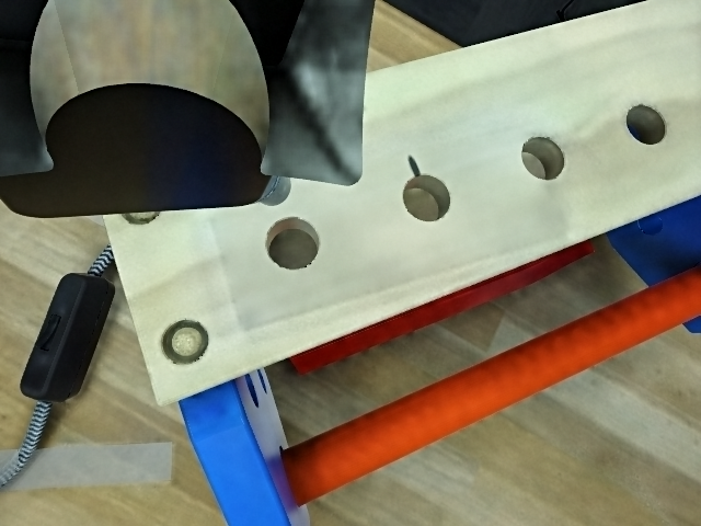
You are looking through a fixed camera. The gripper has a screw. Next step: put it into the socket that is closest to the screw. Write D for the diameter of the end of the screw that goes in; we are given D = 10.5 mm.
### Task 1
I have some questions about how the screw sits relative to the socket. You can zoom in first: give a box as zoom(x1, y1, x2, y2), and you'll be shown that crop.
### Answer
zoom(210, 170, 350, 310)
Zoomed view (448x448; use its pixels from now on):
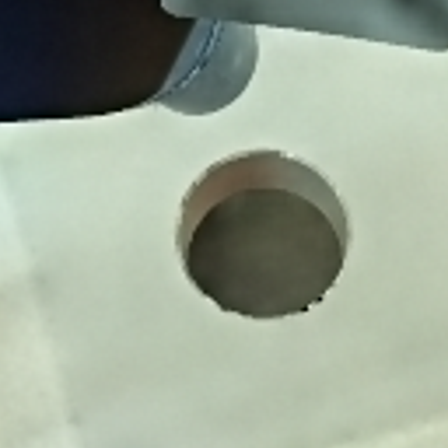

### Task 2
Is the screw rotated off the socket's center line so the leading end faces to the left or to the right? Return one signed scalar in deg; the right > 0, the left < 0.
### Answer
25

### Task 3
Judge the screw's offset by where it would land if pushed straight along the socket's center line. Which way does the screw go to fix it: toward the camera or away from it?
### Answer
Toward the camera, 3 mm.

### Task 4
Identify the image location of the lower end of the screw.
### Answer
(206, 58)

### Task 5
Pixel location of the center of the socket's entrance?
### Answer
(264, 234)

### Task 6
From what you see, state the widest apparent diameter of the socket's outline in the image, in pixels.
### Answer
170 px

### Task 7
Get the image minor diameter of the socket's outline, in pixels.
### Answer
162 px

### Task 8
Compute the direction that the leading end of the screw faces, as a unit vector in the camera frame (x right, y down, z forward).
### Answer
[0.29, 0.12, 0.95]

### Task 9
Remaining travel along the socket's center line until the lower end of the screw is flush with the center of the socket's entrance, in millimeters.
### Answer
Hard to tell from nearly end-on: probably 25 to 37 mm. A look from the side would help.

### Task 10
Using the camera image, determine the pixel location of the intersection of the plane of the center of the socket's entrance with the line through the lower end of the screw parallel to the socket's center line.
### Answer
(224, 197)

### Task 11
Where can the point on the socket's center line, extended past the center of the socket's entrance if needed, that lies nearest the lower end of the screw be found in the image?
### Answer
(260, 108)

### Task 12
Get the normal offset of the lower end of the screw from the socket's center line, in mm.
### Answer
5 mm
